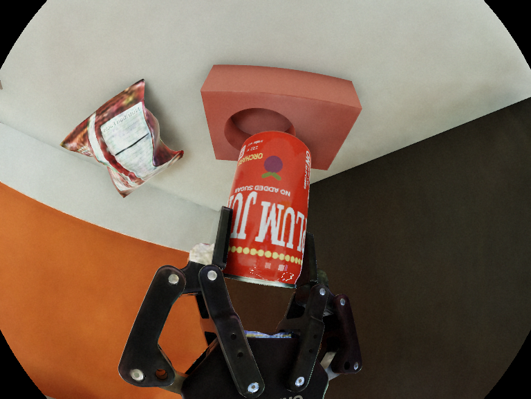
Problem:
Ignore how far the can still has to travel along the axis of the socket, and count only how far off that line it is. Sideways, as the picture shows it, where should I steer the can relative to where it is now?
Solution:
Further left

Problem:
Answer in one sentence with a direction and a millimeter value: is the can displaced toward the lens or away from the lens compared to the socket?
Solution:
It is displaced 9 mm away from the lens.

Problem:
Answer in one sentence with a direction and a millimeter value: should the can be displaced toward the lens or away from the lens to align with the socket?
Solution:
It should be displaced 9 mm toward the lens.

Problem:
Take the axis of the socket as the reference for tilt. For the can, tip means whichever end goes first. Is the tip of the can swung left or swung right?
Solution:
It's swung right.

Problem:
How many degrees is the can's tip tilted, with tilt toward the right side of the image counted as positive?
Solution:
4.6°
